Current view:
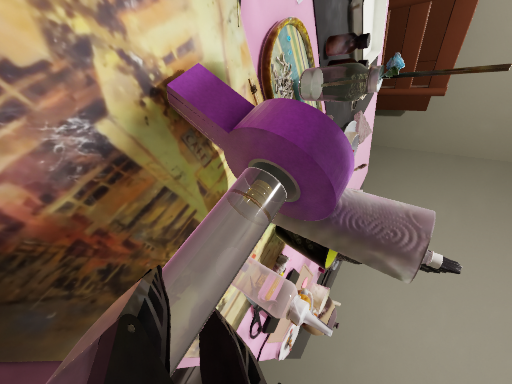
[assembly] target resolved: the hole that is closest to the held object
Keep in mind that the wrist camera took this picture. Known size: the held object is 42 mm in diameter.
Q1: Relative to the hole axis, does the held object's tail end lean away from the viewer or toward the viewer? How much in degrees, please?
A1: 1.4° toward
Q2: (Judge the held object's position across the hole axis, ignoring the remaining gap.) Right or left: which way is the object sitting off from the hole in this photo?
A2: left
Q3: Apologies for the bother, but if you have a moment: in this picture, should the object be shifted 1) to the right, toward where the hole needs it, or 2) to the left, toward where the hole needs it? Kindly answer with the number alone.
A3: 1
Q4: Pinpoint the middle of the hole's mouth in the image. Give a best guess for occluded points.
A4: [272, 181]
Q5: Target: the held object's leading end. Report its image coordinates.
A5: [264, 186]
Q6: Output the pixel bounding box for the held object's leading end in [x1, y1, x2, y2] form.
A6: [243, 167, 286, 202]
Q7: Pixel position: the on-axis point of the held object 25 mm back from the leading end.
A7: [247, 208]
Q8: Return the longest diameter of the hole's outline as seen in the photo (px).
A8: 53
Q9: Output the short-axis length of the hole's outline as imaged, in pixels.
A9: 26
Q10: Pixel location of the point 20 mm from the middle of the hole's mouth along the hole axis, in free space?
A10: [259, 199]
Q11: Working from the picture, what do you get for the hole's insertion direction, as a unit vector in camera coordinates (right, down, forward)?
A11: [0.56, -0.73, 0.40]
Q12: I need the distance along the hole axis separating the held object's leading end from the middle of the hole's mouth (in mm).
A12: 5.1
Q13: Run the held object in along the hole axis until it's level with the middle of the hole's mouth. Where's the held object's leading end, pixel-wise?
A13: [267, 181]
